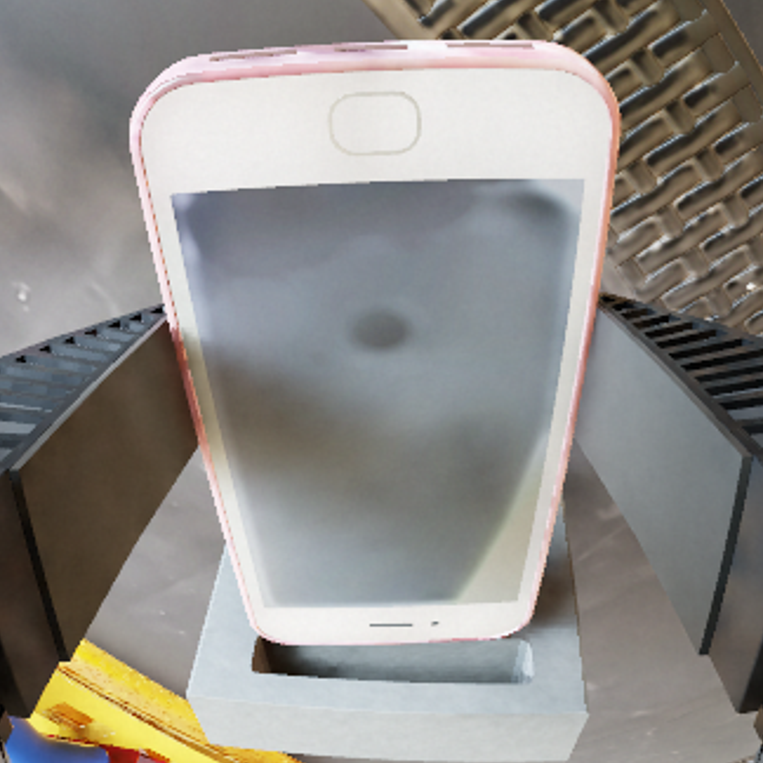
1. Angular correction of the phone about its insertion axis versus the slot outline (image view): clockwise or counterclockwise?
clockwise
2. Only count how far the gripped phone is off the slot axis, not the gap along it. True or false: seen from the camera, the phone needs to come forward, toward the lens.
True
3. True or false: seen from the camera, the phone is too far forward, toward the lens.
False
